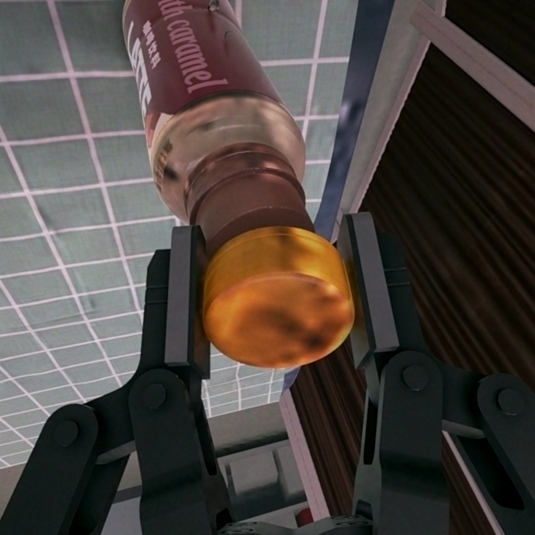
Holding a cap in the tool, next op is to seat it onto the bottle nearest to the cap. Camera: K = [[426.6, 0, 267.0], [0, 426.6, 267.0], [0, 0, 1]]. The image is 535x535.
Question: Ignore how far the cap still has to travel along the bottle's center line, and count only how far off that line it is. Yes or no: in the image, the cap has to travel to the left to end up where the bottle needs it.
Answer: Yes

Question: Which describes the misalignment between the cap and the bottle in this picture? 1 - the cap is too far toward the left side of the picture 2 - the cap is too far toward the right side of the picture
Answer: 2

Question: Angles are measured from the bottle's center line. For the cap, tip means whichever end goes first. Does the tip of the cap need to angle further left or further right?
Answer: Further left

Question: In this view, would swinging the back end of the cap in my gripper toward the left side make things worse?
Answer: Yes

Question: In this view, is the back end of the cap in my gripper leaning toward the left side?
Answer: Yes

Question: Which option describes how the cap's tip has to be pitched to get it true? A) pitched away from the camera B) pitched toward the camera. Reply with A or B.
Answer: B
